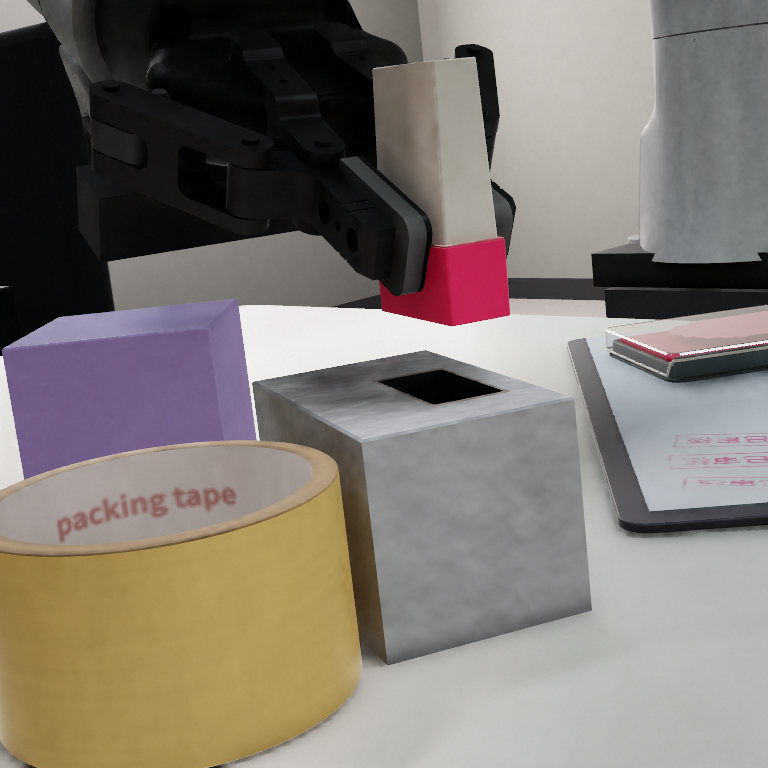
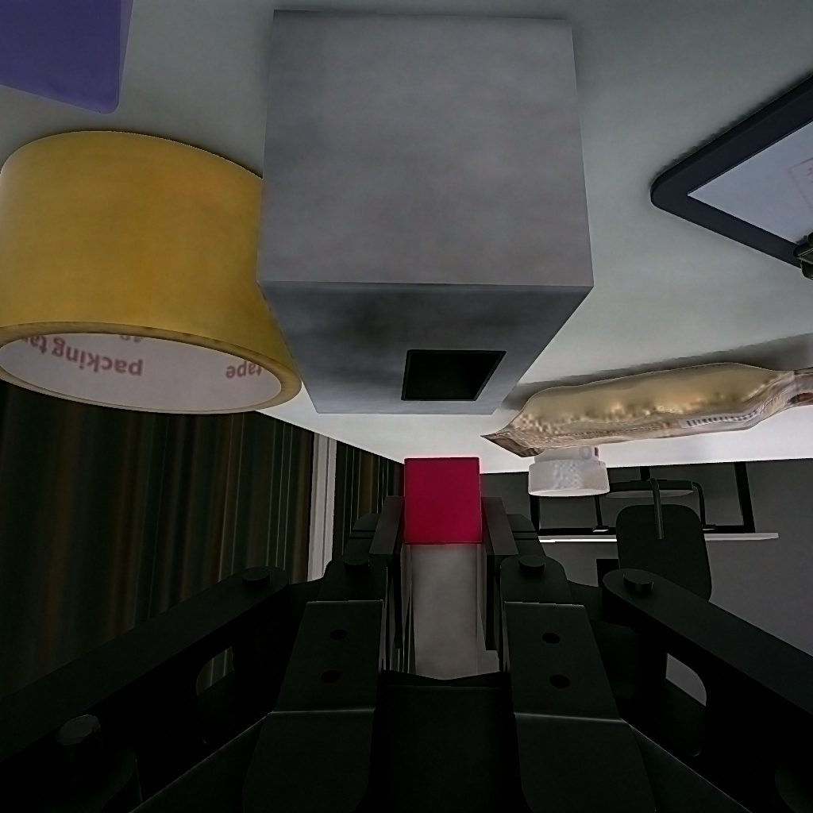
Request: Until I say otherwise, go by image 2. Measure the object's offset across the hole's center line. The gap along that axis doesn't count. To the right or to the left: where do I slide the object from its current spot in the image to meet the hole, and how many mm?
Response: To the right, 1.7 mm

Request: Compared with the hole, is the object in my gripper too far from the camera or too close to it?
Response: It's too far from the camera.
